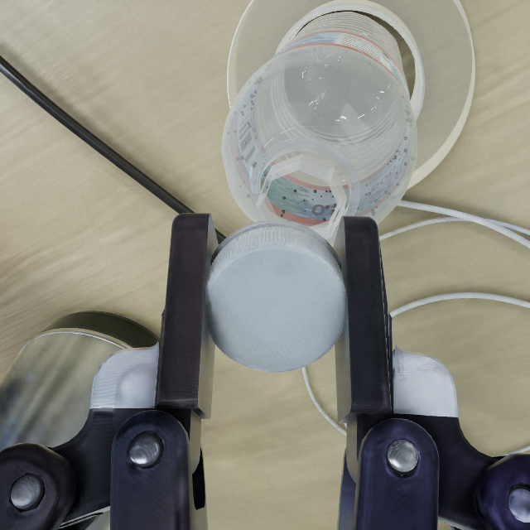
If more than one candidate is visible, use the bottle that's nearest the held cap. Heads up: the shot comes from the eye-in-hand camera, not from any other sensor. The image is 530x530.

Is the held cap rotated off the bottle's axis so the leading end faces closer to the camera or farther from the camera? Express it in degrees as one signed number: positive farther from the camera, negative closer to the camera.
+10.7
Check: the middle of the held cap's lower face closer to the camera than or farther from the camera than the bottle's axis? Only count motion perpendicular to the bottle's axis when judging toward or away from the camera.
farther
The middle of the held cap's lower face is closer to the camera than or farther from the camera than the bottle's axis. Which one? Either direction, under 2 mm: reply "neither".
farther
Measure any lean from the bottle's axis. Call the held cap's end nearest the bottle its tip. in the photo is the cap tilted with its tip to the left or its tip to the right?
left
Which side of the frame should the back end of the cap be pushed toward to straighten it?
Left
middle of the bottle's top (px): (299, 207)
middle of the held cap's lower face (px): (274, 285)
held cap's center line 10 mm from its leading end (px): (274, 307)
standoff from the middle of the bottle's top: 34.6 mm
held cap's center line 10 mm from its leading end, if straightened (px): (265, 313)
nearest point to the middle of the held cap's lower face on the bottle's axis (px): (277, 276)
